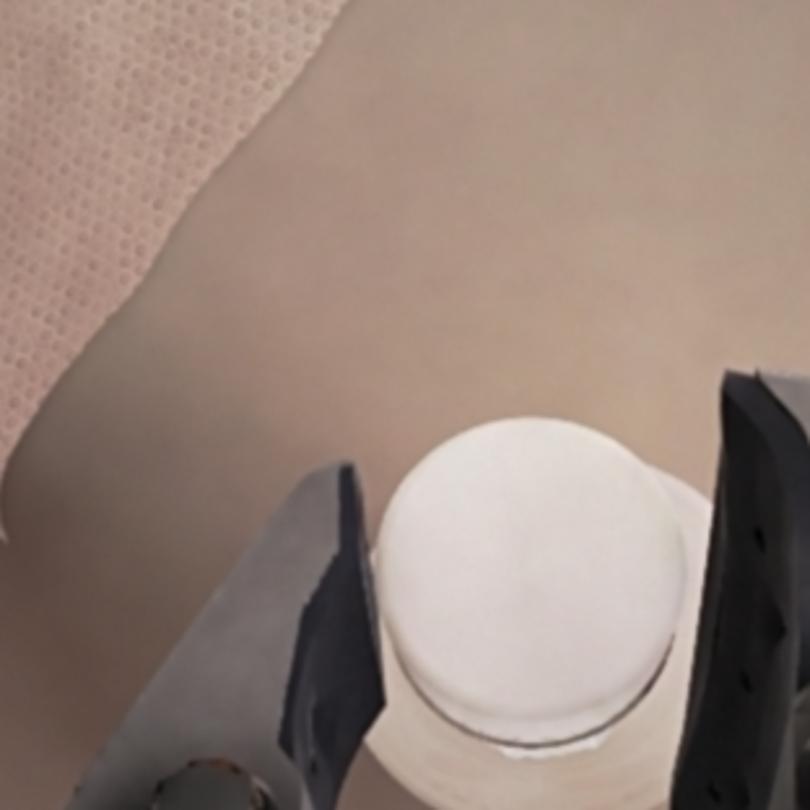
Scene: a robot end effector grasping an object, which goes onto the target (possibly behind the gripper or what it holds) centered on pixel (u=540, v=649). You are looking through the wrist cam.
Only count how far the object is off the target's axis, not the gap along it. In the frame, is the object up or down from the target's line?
It's up from the line in the frame.

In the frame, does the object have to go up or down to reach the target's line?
It has to go down in the frame.

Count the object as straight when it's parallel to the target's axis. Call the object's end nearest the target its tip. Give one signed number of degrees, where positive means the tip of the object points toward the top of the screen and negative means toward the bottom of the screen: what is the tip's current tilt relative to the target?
-13

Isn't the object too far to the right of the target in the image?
No
